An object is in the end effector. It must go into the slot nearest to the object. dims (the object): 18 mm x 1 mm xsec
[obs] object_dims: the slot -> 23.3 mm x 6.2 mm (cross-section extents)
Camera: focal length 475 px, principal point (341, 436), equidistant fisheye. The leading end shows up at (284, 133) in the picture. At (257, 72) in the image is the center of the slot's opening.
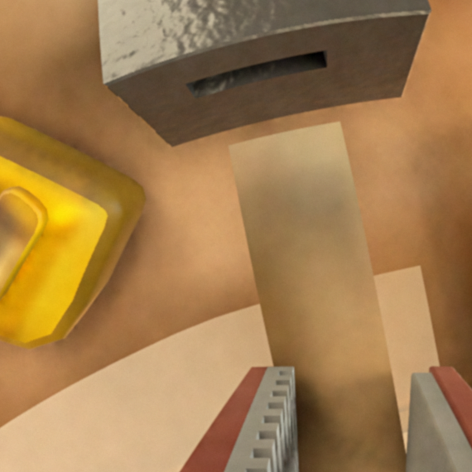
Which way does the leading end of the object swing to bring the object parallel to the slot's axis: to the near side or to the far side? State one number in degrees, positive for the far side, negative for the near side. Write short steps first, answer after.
Leading end at (284, 133)
50 mm back along its center line: (345, 433)
If it were straight, that would be at (347, 432)
The difference has a component of 0.0 px to the near side
At about 1.54 px/mm, that's 0.0 / 1.54 = 0.0 mm
Its rear end leans asin(0.0 / 50) = 0° that way
Final answer: 0
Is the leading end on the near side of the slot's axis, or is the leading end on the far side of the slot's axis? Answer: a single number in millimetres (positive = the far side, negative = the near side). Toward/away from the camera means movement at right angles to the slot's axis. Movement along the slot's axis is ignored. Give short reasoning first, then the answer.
Leading end at (284, 133), slot at (257, 72)
Gap along the axis ≈ 12.8 mm
Pushed straight in, it lands at (270, 69)
Its miss has a component of 0.9 px to the near side
Scale that way ≈ 2.78 px/mm
Offset = 0.9 / 2.78 = 0.3 mm
Final answer: -0.3
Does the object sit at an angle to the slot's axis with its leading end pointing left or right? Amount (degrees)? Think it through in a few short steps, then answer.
Leading end at (284, 133)
50 mm back along its center line: (345, 433)
If it were straight, that would be at (347, 432)
The difference has a component of 1.7 px left
At about 6.18 px/mm, that's 1.7 / 6.18 = 0.3 mm
Its rear end leans asin(0.3 / 50) = 0° that way
Final answer: 0°
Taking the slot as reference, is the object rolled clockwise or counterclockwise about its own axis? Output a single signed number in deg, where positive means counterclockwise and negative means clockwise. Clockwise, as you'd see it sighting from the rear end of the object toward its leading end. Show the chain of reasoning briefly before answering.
Across its leading end, its midline runs from (229, 146) to (340, 122)
Matched to the slot, that would run from (229, 146) to (340, 122)
So it's rolled about 0°
Final answer: 0
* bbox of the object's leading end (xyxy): [228, 121, 340, 147]
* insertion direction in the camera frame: [-0.20, -0.95, -0.25]
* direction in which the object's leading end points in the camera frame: [-0.20, -0.95, -0.25]
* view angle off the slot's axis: 60°
